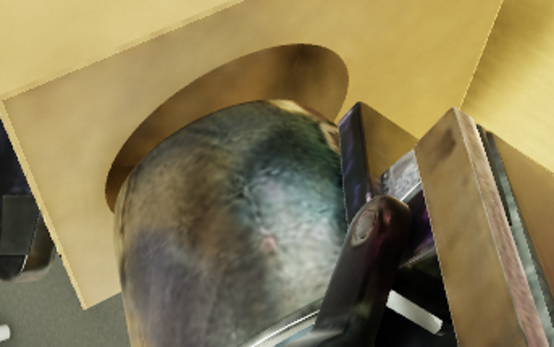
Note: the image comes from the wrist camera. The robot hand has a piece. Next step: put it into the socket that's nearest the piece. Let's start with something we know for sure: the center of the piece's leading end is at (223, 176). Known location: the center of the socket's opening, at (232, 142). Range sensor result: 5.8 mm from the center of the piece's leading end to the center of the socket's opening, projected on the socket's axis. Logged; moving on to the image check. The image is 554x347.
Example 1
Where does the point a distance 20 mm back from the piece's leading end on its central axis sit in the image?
(256, 242)
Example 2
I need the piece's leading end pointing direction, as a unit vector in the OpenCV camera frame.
[-0.39, -0.70, 0.60]
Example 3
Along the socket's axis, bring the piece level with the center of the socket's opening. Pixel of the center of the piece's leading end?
(212, 158)
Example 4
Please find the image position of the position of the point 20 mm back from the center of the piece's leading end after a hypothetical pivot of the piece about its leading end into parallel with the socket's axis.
(263, 242)
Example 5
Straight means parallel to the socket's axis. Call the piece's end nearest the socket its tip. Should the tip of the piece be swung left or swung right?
It should be swung left.
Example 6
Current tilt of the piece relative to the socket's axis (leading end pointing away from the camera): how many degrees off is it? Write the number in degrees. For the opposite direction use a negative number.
+5
